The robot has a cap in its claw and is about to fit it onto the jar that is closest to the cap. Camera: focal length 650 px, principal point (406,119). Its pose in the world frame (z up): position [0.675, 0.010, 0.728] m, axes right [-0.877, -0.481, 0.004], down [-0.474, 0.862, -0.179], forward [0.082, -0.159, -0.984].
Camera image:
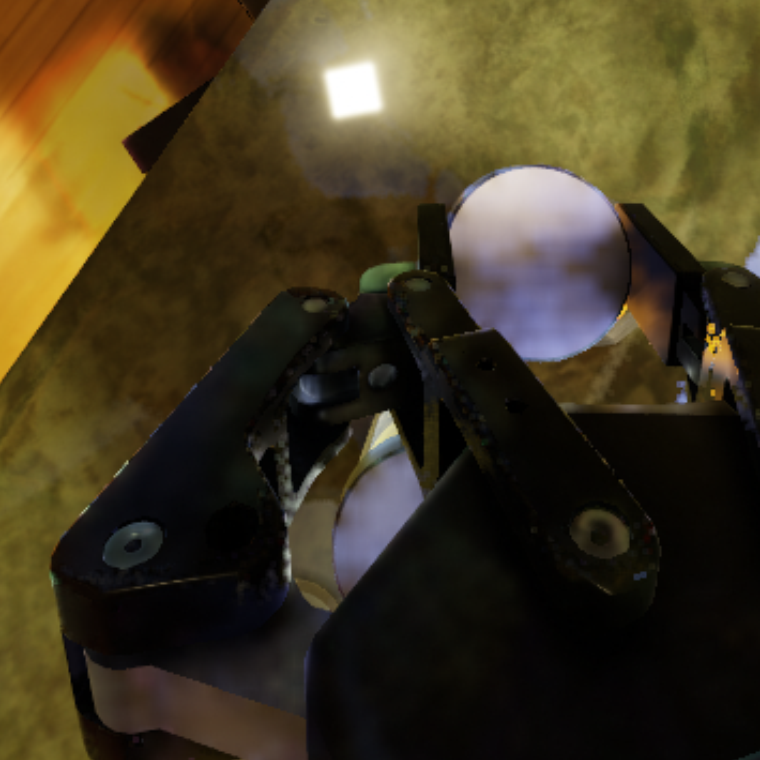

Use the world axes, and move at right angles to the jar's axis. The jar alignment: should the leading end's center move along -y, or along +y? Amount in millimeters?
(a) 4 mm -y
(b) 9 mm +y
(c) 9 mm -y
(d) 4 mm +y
a
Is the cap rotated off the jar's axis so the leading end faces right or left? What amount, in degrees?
3 degrees right
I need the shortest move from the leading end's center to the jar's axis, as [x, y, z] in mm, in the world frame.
[-14.4, -4.5, 0.0]
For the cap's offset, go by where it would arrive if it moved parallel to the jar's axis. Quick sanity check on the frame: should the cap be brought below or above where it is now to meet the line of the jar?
Below
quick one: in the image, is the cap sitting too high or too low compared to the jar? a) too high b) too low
a
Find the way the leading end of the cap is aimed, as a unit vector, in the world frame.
[-0.05, -0.03, -1.00]
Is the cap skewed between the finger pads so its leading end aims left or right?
right
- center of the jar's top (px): (583,268)
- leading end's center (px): (527,256)
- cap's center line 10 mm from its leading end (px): (533,257)
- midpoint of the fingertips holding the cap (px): (523,235)
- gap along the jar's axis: 3 mm
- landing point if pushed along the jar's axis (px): (525,256)
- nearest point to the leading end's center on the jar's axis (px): (587,268)
